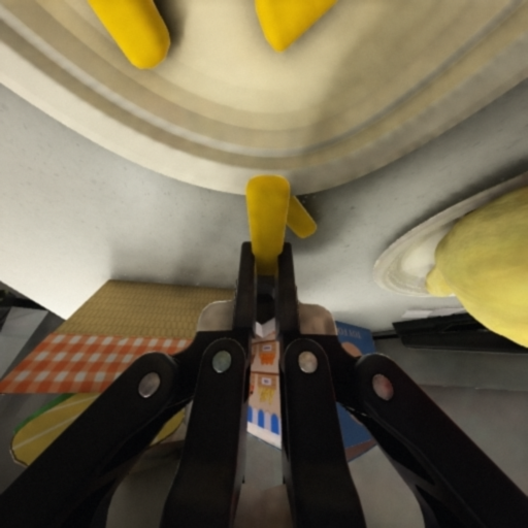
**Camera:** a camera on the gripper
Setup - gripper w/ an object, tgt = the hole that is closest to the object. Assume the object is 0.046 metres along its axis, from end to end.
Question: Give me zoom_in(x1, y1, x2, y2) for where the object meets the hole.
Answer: zoom_in(190, 190, 360, 360)
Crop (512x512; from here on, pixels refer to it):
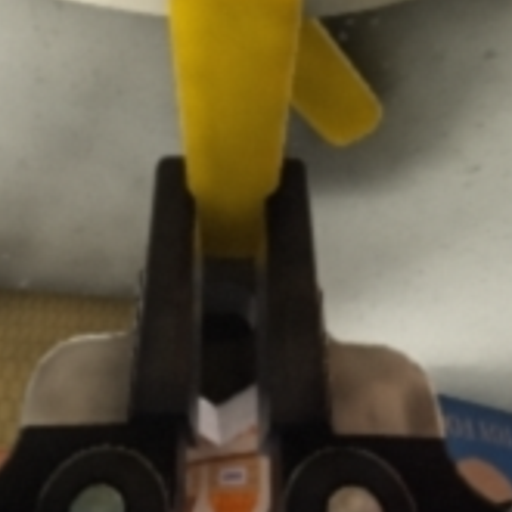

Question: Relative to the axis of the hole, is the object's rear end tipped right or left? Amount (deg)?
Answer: 0 degrees

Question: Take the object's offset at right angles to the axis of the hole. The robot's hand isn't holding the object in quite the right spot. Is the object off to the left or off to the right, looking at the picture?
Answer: It's off to the right.

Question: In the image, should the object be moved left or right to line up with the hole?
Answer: Left

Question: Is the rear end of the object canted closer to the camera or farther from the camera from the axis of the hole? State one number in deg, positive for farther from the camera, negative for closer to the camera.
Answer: 1

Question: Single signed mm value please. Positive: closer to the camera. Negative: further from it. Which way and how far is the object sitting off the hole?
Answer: -8.0

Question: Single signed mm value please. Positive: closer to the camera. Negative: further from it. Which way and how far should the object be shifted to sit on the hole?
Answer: 8.0

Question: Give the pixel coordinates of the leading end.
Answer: (232, 240)

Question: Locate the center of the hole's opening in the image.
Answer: (216, 311)

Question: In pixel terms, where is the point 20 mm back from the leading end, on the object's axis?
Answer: (233, 161)

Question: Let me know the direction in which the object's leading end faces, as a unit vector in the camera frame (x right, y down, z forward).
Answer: [0.01, 0.55, 0.83]

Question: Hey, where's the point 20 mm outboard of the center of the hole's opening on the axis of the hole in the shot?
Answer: (213, 256)

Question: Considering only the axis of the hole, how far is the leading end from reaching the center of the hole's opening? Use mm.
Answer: 10.7 mm

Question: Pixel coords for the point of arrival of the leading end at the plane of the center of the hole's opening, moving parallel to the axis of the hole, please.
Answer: (232, 269)
